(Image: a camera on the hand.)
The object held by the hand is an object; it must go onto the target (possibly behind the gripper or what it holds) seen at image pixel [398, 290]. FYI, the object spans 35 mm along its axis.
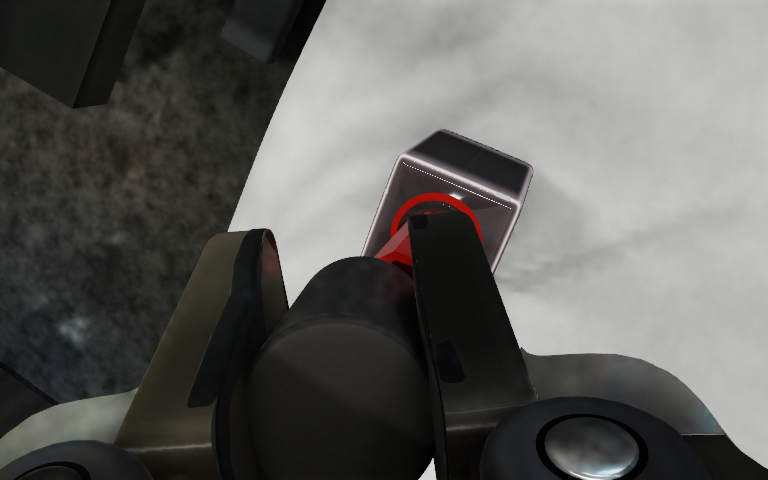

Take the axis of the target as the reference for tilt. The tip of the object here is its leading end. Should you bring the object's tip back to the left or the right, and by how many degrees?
The right, 12°
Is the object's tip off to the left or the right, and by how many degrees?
The left, 12°
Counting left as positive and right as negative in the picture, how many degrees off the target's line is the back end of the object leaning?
-12°
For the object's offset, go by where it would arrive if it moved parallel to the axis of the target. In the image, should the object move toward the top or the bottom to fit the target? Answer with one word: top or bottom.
bottom
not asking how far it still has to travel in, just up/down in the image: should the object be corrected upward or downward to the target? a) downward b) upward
a
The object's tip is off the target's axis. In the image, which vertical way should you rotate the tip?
Up
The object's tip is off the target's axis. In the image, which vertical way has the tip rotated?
Down
